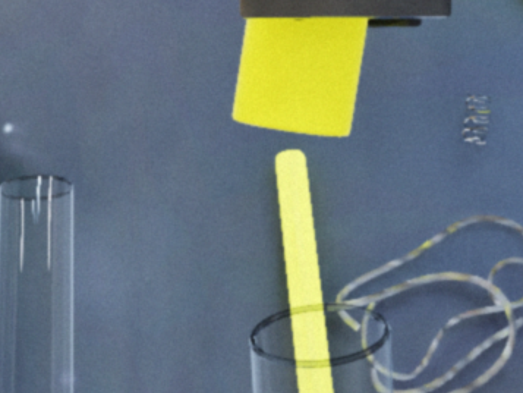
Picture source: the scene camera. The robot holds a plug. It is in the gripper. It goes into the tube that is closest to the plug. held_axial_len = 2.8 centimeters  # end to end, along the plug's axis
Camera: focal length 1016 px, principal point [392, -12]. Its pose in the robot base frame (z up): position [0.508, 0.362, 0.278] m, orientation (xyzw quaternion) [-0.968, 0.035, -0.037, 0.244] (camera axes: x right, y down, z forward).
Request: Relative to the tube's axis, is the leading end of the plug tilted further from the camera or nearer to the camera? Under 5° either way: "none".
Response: nearer

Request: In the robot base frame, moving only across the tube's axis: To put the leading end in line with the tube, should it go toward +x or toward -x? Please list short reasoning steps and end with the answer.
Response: Move to the right ≈ 2.5 mm, along [1.00, 0.00, -0.01]
Move further from the camera ≈ -3.8 mm, along [-0.01, 0.55, -0.84]
x: 2.5 × 1.0 + -3.8 × -0.01 = 2.5 mm
Final answer: +x

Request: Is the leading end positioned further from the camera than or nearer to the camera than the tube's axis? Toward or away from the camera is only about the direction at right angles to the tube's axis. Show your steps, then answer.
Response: Leading end at [290, 127], tube at [320, 330]
Gap along the axis ≈ 26.9 mm
Pushed straight in, it lands at [300, 320]
Its miss has a component of 11.6 px further from the camera
Scale that way ≈ 3.03 px/mm
Offset = 11.6 / 3.03 = 3.8 mm
Final answer: further

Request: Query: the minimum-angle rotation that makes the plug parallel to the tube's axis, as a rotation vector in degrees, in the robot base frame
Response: [9, -6, 10]

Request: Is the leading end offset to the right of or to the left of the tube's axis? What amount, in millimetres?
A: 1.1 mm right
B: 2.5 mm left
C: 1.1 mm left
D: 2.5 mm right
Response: B

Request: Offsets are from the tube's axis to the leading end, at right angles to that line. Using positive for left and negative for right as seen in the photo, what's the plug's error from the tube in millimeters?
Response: +2.5 mm

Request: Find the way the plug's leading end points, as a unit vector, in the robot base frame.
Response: [-0.20, -0.89, -0.40]
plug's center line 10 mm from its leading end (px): [302, 54]
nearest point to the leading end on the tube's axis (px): [310, 132]
